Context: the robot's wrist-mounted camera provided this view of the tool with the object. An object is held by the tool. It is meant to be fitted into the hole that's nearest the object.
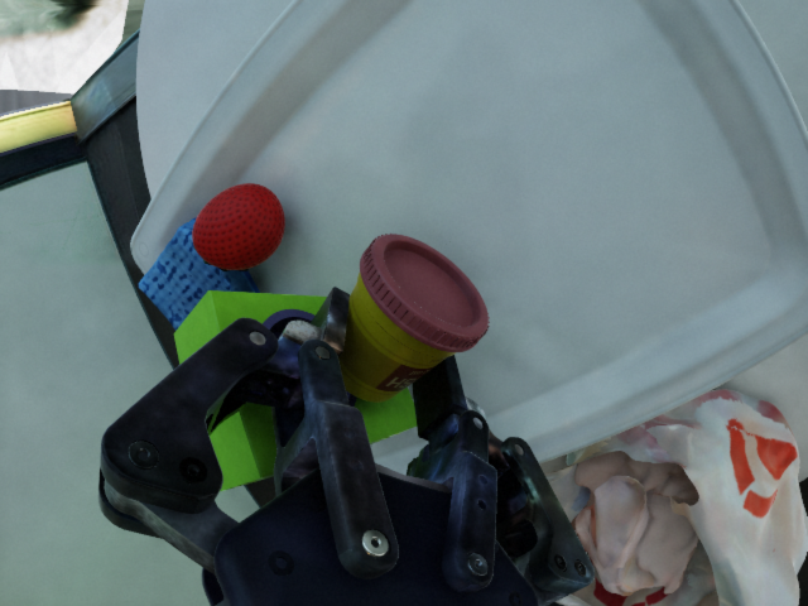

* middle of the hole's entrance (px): [310, 365]
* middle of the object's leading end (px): [363, 365]
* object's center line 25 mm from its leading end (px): [395, 327]
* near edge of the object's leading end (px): [337, 383]
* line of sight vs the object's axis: 49 degrees
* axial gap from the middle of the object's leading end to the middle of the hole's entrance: 6.2 mm
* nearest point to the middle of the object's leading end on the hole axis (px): [319, 359]
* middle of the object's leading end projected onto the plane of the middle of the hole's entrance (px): [353, 371]
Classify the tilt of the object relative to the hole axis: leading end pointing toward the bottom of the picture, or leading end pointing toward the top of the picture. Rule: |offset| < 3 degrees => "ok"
down
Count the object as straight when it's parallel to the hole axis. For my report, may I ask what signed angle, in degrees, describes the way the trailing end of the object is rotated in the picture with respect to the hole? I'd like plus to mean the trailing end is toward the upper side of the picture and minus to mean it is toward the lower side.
+15°
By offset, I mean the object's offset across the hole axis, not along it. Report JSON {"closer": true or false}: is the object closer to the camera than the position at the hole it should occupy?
{"closer": false}
